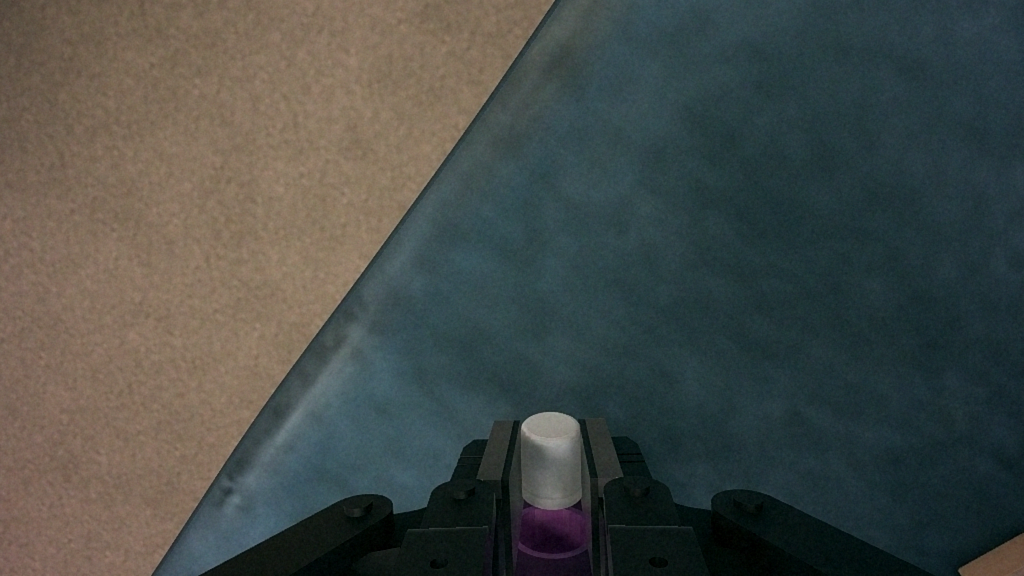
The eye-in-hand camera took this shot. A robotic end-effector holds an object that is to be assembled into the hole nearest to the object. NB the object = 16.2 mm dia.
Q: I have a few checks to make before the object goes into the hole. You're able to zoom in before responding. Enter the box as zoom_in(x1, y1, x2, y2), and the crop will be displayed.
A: zoom_in(450, 336, 690, 576)
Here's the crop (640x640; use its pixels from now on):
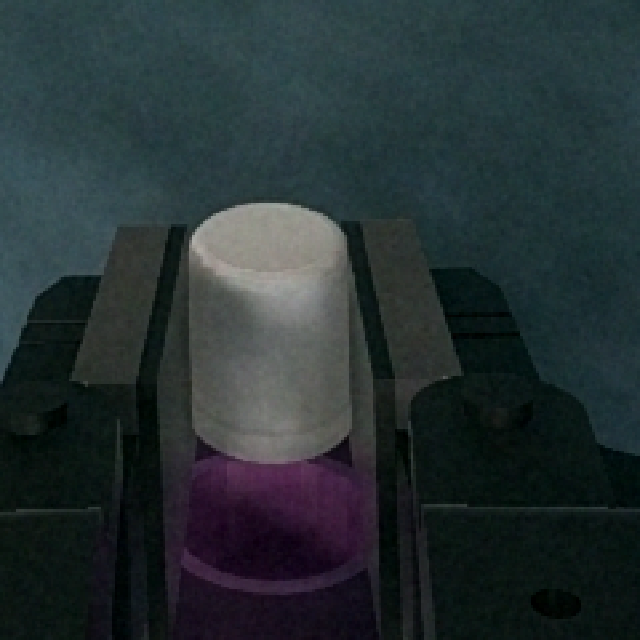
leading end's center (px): (271, 409)
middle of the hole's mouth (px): (271, 515)
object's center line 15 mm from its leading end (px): (269, 272)
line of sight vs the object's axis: 53°
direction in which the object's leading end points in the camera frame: [0.03, 0.95, 0.30]
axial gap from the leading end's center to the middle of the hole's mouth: 13.9 mm
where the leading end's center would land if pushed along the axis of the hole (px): (272, 537)
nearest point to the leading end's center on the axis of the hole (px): (270, 389)
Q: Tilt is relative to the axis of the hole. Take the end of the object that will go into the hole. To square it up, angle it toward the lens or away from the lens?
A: Toward the lens
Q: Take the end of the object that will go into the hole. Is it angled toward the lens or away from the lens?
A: Away from the lens
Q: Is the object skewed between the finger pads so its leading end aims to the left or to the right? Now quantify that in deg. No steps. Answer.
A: left, 1°
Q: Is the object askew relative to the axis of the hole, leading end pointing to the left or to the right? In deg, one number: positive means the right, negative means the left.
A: 0
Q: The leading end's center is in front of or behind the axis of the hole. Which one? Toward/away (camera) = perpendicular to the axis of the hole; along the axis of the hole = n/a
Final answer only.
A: in front
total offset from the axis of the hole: 3.5 mm
